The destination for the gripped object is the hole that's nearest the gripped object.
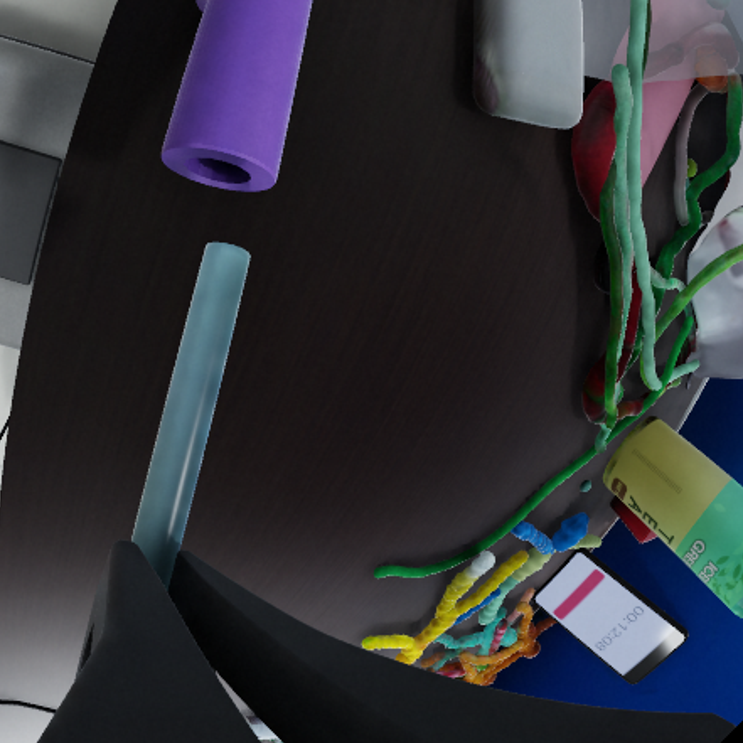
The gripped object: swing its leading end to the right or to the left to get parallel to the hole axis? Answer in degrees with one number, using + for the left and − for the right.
1.2
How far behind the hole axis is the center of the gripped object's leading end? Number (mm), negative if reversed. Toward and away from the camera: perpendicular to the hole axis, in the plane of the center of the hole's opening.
1.8
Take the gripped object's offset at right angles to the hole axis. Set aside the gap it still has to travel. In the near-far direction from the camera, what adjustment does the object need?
Move it nearer the camera.
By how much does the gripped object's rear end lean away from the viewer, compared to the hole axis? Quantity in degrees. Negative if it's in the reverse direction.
-9.1
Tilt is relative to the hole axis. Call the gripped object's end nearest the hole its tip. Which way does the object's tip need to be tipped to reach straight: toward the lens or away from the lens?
Toward the lens, by 9.1°.
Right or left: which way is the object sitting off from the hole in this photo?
right
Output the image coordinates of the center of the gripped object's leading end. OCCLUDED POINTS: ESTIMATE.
(228, 251)
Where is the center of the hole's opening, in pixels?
(217, 171)
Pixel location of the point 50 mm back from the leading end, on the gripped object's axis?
(155, 545)
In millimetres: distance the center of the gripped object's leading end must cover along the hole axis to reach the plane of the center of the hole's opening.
12.7 mm
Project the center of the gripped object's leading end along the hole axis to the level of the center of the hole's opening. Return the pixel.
(244, 180)
